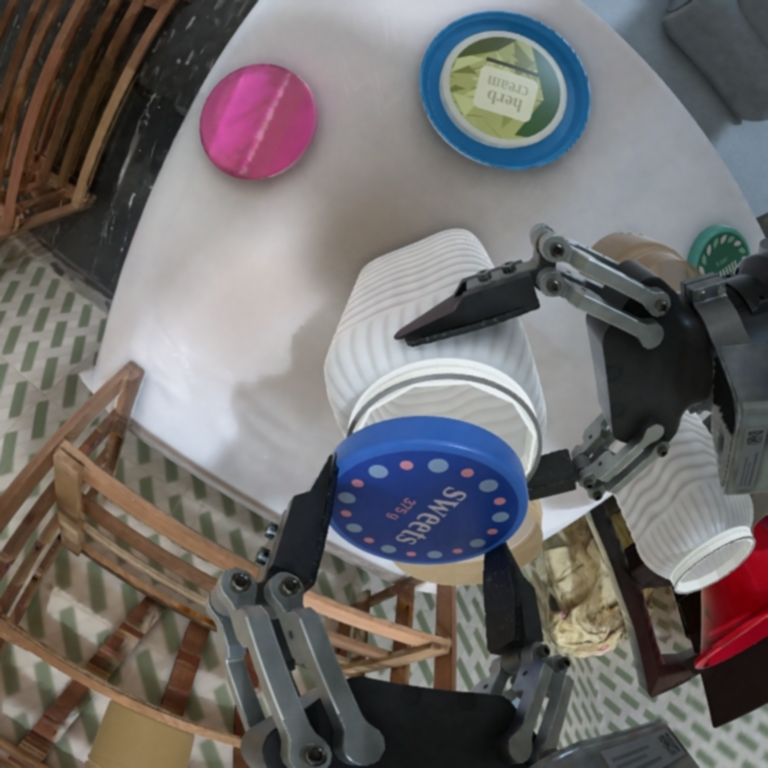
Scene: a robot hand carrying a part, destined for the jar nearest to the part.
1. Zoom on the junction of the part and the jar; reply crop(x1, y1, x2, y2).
crop(200, 290, 560, 650)
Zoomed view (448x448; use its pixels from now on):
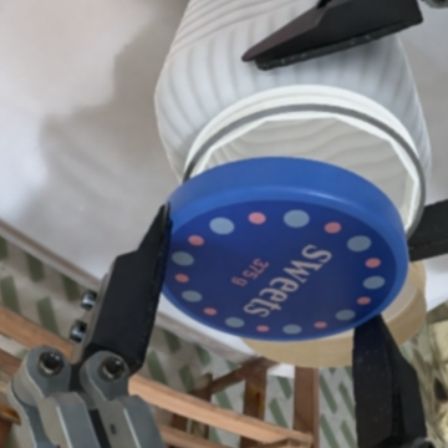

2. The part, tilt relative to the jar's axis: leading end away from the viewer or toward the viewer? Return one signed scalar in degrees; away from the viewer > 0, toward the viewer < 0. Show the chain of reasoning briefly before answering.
If it were straight, the part would be seen about 49° from end-on
It's seen about 51° from end-on
Its tail end leans 51 - 49 = 2° away from the viewer, so its leading end points toward the viewer
So: -2

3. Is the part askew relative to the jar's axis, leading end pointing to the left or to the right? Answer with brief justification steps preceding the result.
Leading end at (279, 252)
10 mm back along its center line: (277, 275)
If it were straight, that would be at (278, 275)
The difference has a component of 0.9 px to the left
At about 2.99 px/mm, that's 0.9 / 2.99 = 0.3 mm
Its tail end leans asin(0.3 / 10) = 2° that way, so its leading end points to the right
So: Right

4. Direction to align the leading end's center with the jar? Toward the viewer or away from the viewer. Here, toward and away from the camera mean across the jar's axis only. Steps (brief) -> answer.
Leading end at (279, 252), jar at (303, 212)
Gap along the axis ≈ 7.6 mm
Pushed straight on, it lands at (279, 237)
Its miss has a component of 24.2 px away from the viewer
Scale that way ≈ 1.97 px/mm
Offset = 24.2 / 1.97 = 12.3 mm
So: Toward
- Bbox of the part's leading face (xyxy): [154, 156, 404, 317]
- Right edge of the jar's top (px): (425, 206)
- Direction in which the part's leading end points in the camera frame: [0.11, -0.58, 0.81]
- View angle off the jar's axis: 44 degrees
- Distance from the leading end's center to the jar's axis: 15.1 mm
